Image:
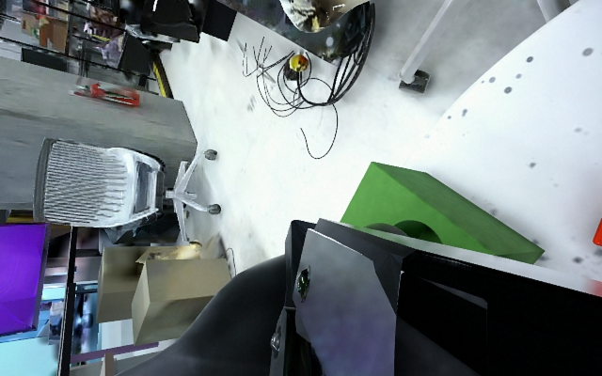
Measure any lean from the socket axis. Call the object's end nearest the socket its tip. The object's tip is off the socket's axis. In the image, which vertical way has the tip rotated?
Up
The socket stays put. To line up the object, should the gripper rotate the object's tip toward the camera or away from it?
Rotate the tip 9° toward the camera.
